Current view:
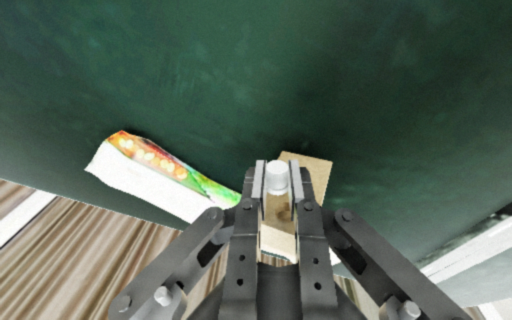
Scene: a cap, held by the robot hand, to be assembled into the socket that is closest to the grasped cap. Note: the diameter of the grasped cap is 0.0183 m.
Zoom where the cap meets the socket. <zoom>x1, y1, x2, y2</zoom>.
<zoom>240, 140, 340, 240</zoom>
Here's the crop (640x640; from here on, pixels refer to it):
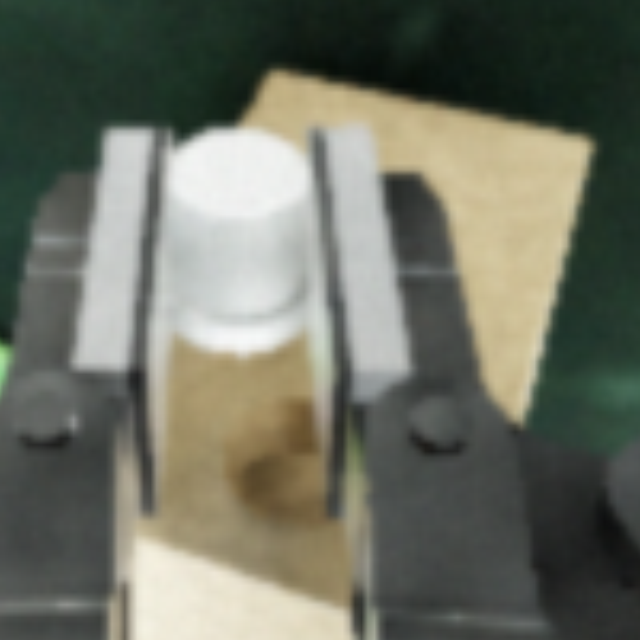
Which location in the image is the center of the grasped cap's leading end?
(235, 295)
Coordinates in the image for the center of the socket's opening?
(301, 459)
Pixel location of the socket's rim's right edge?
(381, 465)
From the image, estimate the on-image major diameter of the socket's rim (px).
161 px
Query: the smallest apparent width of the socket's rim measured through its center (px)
130 px
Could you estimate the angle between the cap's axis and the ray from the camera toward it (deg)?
44.5 deg
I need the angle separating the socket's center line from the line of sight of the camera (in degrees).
37.0 deg
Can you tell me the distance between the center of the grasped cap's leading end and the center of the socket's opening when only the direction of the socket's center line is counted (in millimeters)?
26.6 mm
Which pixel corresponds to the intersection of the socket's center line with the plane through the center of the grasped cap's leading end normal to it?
(311, 314)
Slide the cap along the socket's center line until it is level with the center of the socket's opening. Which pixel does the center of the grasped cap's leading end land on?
(233, 440)
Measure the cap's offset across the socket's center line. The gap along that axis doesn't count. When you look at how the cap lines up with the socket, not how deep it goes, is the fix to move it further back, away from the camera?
No
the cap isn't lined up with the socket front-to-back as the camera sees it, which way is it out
back, away from the camera
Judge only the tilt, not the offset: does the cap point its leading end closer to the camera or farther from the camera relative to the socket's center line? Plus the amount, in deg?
closer, 0.8 deg
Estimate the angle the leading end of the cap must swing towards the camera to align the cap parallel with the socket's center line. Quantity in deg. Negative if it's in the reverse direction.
-0.8
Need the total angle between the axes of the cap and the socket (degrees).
0.8 deg
